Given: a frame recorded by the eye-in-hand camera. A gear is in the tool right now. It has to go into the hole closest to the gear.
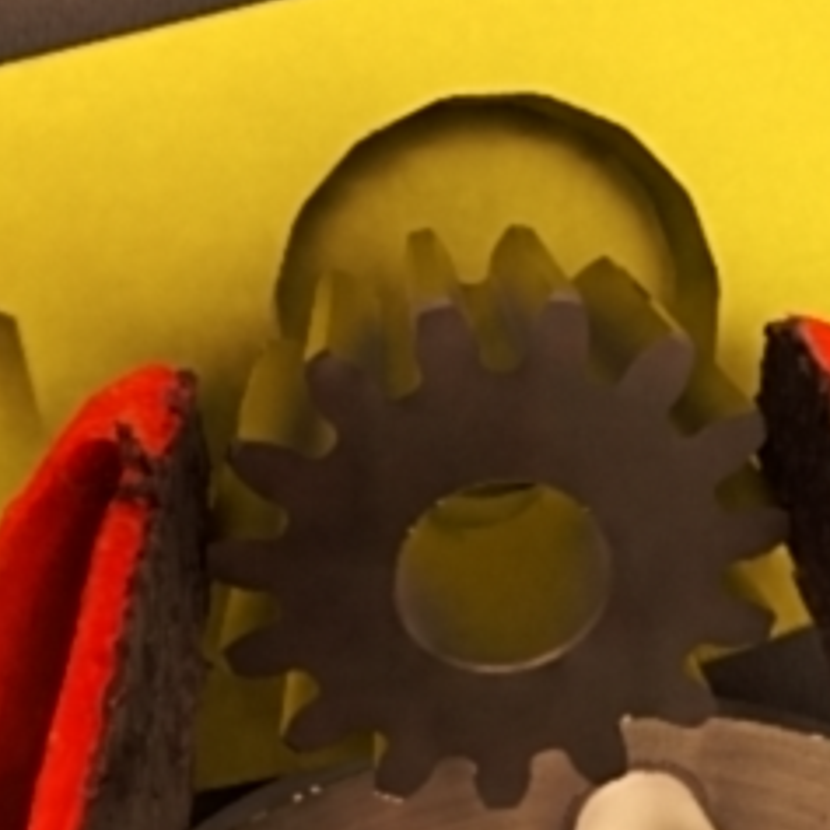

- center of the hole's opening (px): (502, 318)
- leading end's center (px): (474, 452)
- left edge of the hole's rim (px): (270, 320)
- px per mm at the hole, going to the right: 10.6
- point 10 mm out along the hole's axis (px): (519, 331)
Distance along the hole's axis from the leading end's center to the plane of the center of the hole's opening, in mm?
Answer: Can't tell exactly from nearly end-on: about 4 to 17 mm. A look from the side would help.
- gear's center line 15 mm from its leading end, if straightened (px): (499, 493)
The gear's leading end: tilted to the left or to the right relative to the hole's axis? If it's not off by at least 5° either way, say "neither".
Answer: neither
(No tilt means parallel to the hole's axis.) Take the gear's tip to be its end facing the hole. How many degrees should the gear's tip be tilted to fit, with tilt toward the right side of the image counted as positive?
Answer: -2°
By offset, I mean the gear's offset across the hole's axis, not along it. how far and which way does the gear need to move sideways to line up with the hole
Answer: 3.3 mm right
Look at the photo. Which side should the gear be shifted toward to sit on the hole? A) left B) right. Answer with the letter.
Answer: B
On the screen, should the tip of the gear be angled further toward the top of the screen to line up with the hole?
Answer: No
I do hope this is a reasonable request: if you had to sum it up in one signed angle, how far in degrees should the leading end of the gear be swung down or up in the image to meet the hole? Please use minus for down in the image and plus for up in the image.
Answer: -8°
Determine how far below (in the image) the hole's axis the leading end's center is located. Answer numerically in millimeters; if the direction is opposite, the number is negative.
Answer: 11.4
